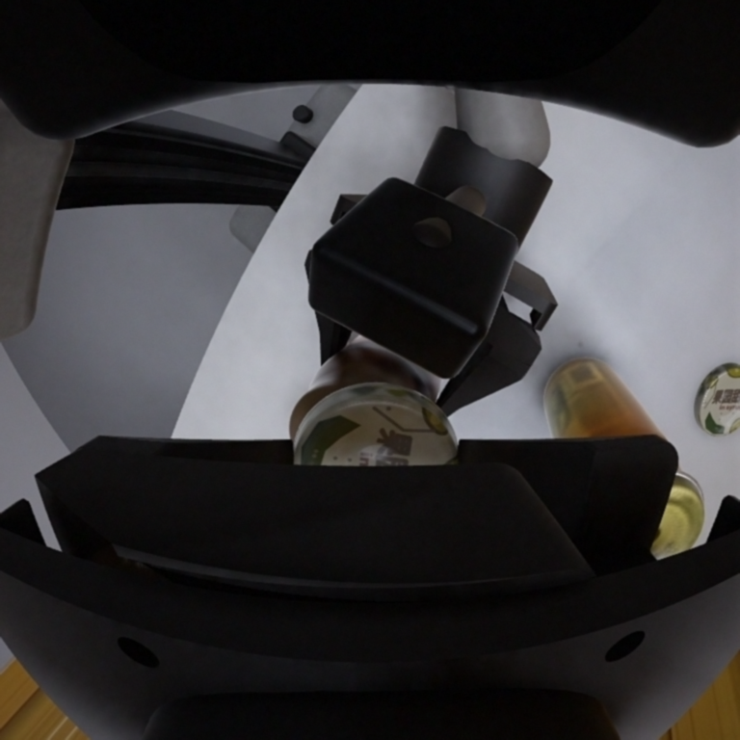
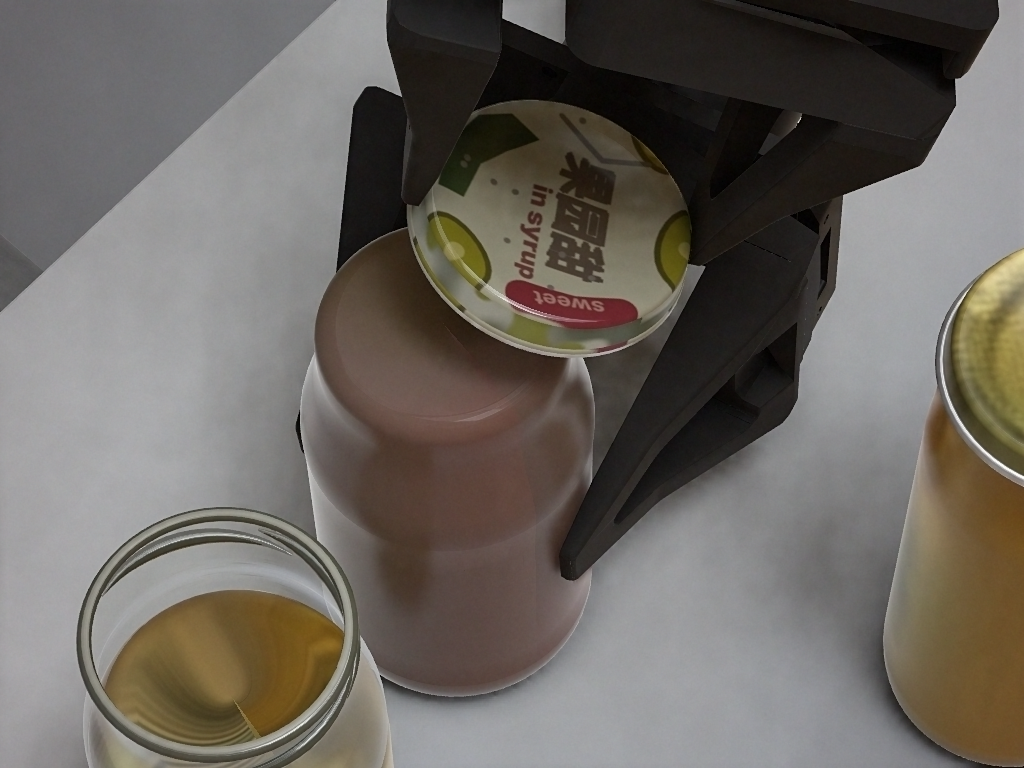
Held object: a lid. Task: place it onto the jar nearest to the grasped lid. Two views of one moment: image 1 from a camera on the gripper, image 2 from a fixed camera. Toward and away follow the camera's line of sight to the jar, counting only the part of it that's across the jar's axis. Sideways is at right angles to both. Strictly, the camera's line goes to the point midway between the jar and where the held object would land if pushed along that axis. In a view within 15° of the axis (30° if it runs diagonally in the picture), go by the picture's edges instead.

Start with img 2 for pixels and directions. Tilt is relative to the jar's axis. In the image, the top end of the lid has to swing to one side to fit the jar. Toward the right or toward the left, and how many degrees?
Toward the left, 17°
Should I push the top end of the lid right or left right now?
Left
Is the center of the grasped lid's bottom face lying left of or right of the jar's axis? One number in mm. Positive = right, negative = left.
21.6
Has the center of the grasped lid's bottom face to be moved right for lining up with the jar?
no
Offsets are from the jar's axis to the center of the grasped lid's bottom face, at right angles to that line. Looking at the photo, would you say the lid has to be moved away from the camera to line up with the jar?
No
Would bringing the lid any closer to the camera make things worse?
No
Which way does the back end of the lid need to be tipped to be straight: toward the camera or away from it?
The back end needs to be tipped toward the camera.
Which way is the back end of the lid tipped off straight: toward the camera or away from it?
The back end is tipped away from the camera.
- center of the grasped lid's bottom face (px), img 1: (375, 459)
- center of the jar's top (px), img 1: (340, 447)
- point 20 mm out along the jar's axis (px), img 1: (322, 474)
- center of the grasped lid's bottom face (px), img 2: (546, 237)
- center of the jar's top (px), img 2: (442, 321)
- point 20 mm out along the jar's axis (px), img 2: (439, 269)
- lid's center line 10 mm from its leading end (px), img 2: (560, 208)
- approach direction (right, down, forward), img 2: [0.01, 0.50, 0.86]
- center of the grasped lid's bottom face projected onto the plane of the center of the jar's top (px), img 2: (546, 286)
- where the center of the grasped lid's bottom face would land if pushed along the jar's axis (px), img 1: (388, 434)
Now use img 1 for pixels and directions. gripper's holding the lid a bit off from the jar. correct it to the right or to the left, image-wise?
to the left
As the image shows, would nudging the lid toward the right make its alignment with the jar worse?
Yes
